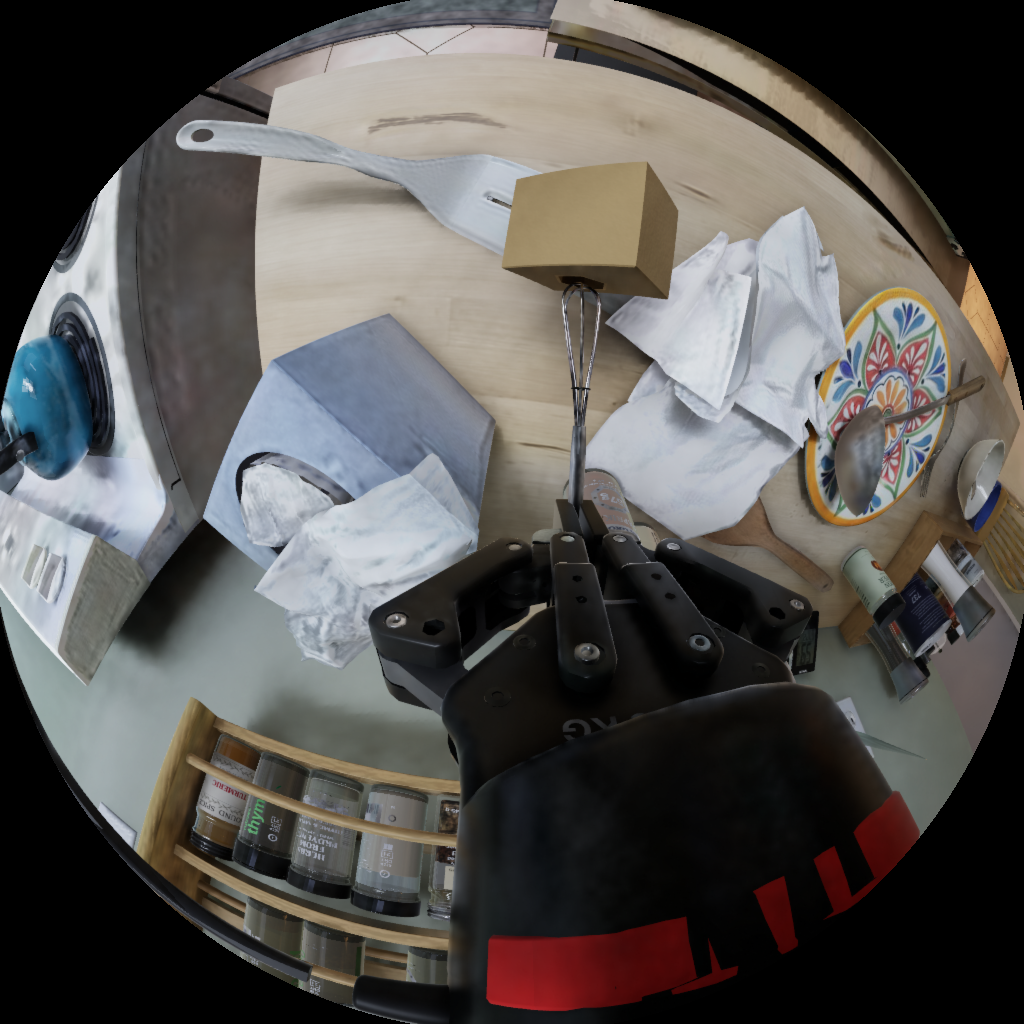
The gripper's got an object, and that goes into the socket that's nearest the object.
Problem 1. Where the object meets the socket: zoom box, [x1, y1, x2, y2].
[470, 240, 690, 460]
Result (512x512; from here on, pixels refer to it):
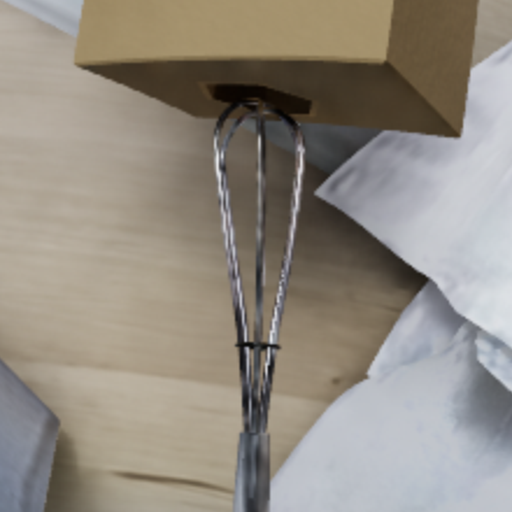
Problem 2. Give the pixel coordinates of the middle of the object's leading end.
[259, 98]
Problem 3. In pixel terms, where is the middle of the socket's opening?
[259, 99]
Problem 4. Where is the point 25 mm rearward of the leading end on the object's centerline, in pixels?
[259, 221]
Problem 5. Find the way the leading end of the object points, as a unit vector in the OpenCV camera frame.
[0.02, -0.96, -0.27]
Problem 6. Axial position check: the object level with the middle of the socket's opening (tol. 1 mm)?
yes
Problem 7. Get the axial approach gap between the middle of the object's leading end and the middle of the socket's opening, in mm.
0.6
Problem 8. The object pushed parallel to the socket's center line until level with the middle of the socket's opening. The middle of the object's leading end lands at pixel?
[260, 96]
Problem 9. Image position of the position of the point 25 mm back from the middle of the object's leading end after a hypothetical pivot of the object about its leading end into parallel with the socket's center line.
[240, 222]
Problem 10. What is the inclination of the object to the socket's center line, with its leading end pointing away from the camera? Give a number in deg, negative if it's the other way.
7
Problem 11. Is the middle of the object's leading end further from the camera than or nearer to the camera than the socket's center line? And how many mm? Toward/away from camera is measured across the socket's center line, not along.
2.8 mm nearer
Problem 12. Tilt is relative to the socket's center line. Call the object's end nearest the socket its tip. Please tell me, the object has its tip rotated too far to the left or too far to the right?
Too far to the left.
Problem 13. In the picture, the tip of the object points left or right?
left
